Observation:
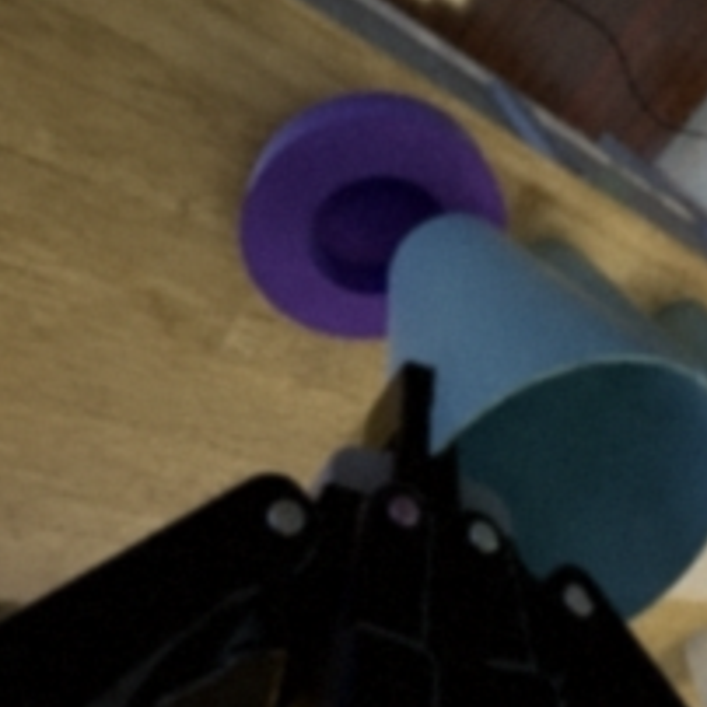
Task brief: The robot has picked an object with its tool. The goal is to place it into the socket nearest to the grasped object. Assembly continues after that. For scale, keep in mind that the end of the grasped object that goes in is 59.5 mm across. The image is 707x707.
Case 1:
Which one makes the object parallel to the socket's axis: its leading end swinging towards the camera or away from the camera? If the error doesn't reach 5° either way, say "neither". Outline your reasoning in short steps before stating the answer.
Leading end at [451, 270]
50 mm back along its center line: [483, 335]
If it were straight, that would be at [473, 352]
The difference has a component of 13.1 px towards the camera
At about 2.16 px/mm, that's 13.1 / 2.16 = 6.1 mm
Its back end leans asin(6.1 / 50) = 7° that way, so its leading end points away from the camera
So: Towards
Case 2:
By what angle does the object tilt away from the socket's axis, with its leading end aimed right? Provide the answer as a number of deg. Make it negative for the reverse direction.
-5
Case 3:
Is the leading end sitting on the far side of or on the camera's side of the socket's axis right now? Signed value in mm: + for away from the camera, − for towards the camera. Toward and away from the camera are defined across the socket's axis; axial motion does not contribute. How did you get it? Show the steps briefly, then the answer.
Leading end at [451, 270], socket at [380, 238]
Gap along the axis ≈ 19.8 mm
Pushed straight in, it lands at [444, 245]
Its miss has a component of 18.9 px away from the camera
Scale that way ≈ 1.88 px/mm
Offset = 18.9 / 1.88 = 10.1 mm
So: +10.1
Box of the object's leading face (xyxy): [390, 213, 509, 323]
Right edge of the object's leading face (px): [508, 255]
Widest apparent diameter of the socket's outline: 142 px
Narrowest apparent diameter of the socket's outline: 118 px
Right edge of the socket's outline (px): [448, 225]
